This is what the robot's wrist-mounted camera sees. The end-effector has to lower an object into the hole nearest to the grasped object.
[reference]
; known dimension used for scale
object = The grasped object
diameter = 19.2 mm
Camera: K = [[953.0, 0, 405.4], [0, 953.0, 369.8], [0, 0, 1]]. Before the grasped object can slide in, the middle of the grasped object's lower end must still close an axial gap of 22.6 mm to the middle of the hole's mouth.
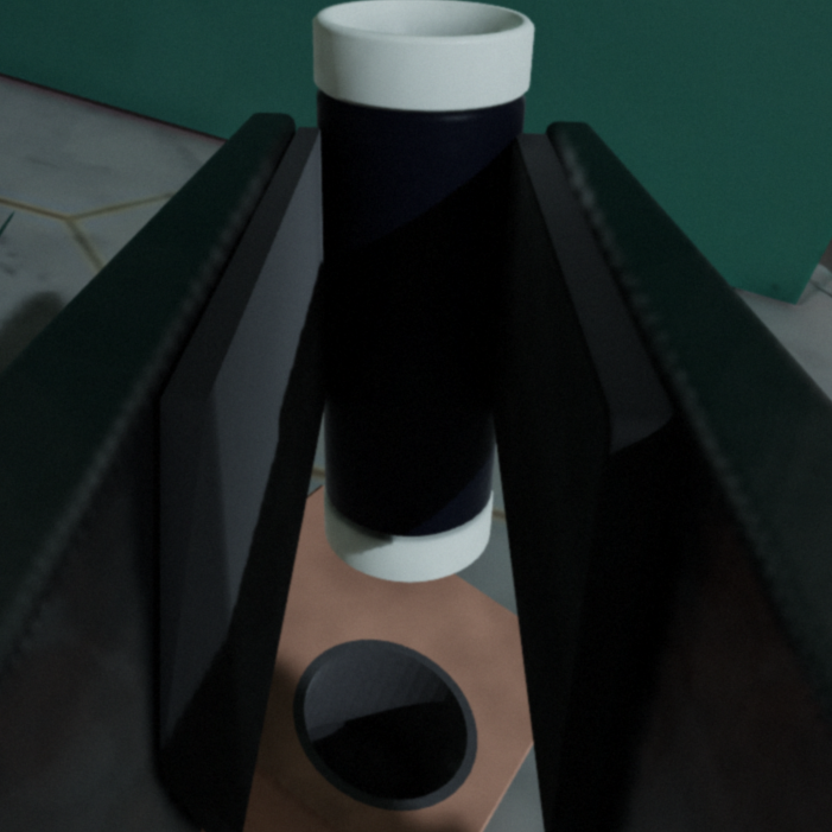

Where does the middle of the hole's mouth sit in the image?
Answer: (387, 718)
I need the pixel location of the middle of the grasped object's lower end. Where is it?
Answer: (407, 527)
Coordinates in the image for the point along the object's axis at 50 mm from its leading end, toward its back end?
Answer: (421, 96)
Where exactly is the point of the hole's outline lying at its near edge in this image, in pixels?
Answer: (357, 789)
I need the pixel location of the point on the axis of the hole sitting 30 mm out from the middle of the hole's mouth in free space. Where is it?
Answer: (467, 551)
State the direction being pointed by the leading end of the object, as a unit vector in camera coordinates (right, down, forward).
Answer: [-0.02, 0.86, 0.50]
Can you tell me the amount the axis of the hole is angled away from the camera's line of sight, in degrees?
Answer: 38°
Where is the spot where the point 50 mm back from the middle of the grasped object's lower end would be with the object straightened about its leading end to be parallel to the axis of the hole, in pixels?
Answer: (573, 134)
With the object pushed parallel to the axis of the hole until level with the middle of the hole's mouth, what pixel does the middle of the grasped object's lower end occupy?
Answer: (356, 649)
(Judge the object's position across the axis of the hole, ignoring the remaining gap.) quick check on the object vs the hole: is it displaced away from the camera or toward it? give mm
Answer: away from the camera, 7.6 mm
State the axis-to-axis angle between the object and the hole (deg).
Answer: 16°
